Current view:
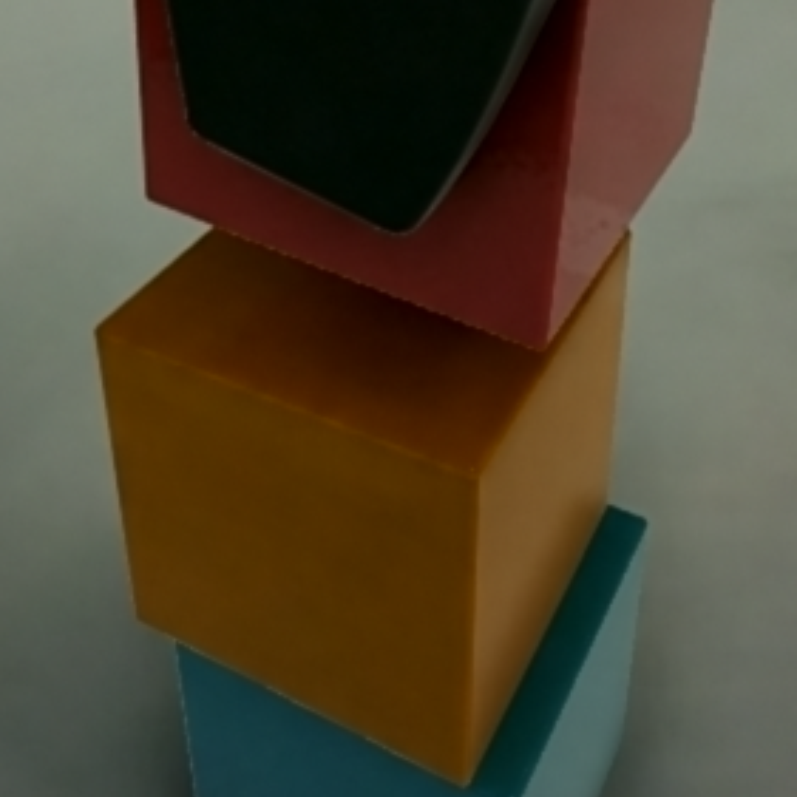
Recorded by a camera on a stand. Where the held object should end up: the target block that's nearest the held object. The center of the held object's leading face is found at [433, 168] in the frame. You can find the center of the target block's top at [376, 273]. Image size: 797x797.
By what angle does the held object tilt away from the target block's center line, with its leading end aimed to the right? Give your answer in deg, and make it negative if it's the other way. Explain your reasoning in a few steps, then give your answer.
Leading end at [433, 168]
10 mm back along its center line: [438, 79]
If it were straight, that would be at [434, 78]
The difference has a component of 4.7 px to the right
At about 10.53 px/mm, that's 4.7 / 10.53 = 0.4 mm
Its upper end leans asin(0.4 / 10) = 2° that way, so its leading end points to the left
Answer: -2
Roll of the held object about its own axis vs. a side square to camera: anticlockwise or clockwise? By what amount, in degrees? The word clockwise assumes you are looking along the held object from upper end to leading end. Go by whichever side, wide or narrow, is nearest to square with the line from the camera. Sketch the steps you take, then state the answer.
Across its leading end, its midline runs from [263, 113] to [628, 232]
Square to the camera, that would run from [231, 154] to [639, 182]
So it's rolled about 25° clockwise
Answer: 25 degrees clockwise
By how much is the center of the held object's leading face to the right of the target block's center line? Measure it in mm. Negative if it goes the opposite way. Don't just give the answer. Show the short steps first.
Leading end at [433, 168], target block at [376, 273]
Gap along the axis ≈ 10.1 mm
Pushed straight on, it lands at [432, 253]
Its miss has a component of 55.6 px to the right
Scale that way ≈ 9.89 px/mm
Offset = 55.6 / 9.89 = 5.6 mm
Answer: 5.6
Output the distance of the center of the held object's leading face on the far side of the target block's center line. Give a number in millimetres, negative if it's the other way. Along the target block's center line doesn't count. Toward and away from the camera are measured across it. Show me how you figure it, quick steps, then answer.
Leading end at [433, 168], target block at [376, 273]
Gap along the axis ≈ 10.1 mm
Pushed straight on, it lands at [432, 253]
Its miss has a component of 20.5 px further from the camera
Scale that way ≈ 5.83 px/mm
Offset = 20.5 / 5.83 = 3.5 mm
Answer: 3.5
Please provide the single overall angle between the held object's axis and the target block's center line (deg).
3
